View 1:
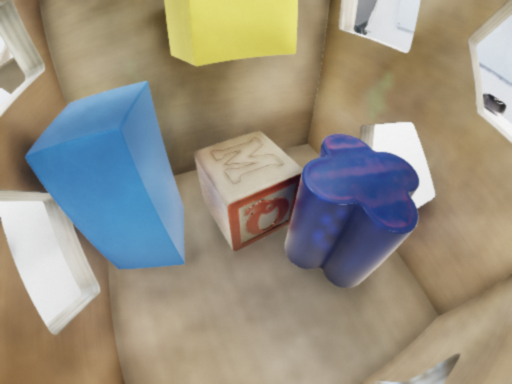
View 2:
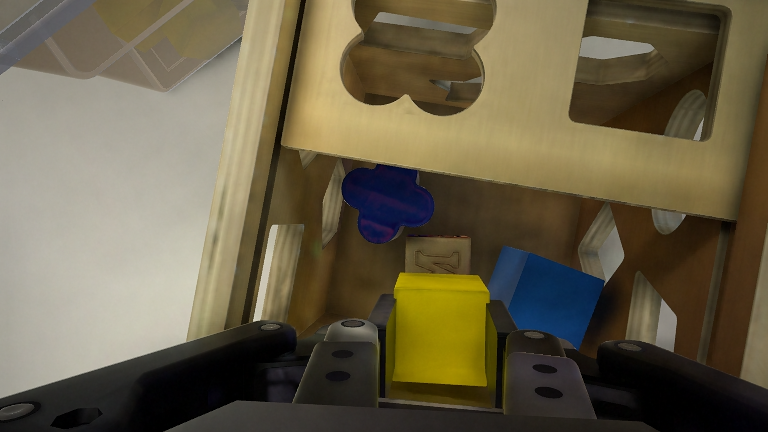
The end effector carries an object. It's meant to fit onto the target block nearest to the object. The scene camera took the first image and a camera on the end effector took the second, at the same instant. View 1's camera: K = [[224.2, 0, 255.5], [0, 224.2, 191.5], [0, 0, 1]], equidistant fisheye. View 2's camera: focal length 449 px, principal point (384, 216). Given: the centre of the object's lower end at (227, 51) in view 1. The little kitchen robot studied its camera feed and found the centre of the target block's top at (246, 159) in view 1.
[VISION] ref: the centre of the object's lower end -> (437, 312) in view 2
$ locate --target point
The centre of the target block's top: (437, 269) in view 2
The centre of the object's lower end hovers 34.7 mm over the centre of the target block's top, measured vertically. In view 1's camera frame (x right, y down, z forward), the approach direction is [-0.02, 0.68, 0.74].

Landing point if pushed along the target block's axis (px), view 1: (231, 141)
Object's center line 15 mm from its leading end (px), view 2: (438, 323)
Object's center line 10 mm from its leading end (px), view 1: (225, 21)
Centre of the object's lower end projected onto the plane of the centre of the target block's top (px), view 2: (436, 297)
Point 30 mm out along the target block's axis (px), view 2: (439, 277)
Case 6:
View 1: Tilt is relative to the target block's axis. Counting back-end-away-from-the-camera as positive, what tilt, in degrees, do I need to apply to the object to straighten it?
-3 degrees
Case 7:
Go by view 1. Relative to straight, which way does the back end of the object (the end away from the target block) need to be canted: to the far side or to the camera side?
Camera side
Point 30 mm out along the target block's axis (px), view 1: (246, 75)
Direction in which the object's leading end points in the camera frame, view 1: [0.01, 0.71, 0.70]
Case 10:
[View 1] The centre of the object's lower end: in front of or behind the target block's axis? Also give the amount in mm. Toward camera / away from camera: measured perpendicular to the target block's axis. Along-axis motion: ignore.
11.7 mm behind
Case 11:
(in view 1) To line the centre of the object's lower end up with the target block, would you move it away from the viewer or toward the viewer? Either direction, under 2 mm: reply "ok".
Toward
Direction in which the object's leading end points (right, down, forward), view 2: [0.10, -0.04, 0.99]
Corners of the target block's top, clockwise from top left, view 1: (192, 150), (260, 128), (307, 171), (227, 206)
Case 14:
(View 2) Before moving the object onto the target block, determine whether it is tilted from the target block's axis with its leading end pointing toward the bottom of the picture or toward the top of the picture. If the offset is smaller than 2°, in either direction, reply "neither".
Up
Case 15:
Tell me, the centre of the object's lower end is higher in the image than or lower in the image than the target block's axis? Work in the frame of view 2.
Lower
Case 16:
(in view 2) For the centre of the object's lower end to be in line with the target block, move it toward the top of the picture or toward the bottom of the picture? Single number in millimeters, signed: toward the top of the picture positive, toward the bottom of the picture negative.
12.8
